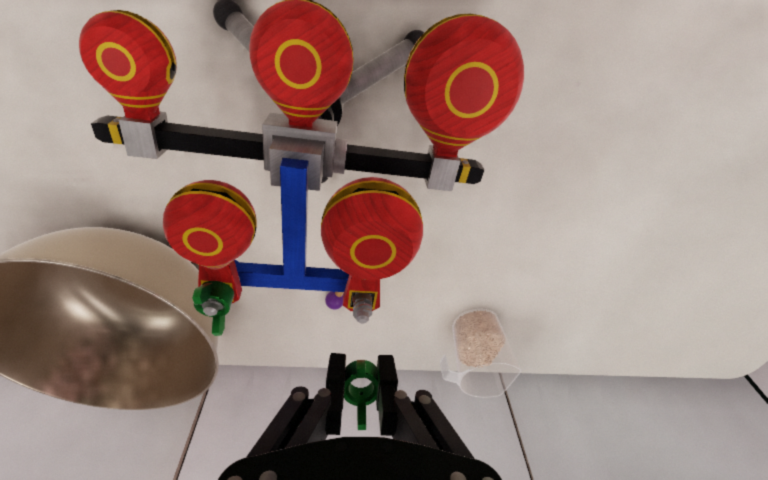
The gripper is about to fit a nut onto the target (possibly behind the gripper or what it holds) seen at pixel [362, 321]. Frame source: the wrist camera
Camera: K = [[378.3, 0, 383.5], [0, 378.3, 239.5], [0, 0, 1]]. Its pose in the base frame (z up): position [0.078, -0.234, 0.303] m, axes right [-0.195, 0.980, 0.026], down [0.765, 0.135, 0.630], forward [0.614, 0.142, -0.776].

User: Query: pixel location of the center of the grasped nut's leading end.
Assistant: (360, 375)
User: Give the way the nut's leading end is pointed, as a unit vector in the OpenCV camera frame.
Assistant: [-0.07, -0.26, 0.96]
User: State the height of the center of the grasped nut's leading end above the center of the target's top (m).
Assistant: 0.0315 m
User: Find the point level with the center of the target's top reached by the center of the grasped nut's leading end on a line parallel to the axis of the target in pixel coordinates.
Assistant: (362, 323)
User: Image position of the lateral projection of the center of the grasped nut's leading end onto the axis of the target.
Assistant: (361, 373)
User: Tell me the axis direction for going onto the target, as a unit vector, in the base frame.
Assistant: [0.00, 0.00, -1.00]
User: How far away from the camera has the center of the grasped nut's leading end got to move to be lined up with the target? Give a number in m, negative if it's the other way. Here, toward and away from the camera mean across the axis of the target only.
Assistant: -0.0019
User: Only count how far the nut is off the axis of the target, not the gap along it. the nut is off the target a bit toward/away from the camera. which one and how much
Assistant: away, 1.9 mm
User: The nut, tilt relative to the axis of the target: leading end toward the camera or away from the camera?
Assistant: away
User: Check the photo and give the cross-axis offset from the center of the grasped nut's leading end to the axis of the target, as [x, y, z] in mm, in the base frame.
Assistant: [-2.0, 0.0, 0.0]
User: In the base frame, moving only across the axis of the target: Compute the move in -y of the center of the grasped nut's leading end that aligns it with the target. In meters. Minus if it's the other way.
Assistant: 0.0000
